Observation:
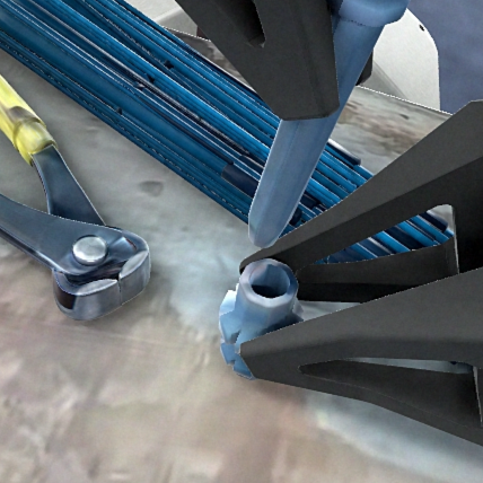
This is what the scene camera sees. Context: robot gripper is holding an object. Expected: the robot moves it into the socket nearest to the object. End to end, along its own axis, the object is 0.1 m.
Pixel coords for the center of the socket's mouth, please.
[269, 281]

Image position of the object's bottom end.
[262, 236]

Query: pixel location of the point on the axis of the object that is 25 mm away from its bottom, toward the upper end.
[287, 175]

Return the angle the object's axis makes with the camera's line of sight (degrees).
34

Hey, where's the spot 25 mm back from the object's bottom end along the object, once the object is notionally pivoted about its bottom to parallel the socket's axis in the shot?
[276, 164]

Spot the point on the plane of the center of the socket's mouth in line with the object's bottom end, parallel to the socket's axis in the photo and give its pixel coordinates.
[256, 264]

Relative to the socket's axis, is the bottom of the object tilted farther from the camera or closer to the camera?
Farther

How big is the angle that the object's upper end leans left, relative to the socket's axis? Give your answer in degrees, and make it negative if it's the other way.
-6

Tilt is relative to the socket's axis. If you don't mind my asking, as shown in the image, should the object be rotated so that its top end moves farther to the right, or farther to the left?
Its top end should move 6° farther to the left.

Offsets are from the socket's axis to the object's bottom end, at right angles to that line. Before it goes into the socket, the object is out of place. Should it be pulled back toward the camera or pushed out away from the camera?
Pulled back

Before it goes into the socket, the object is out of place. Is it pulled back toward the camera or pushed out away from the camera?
Pushed out
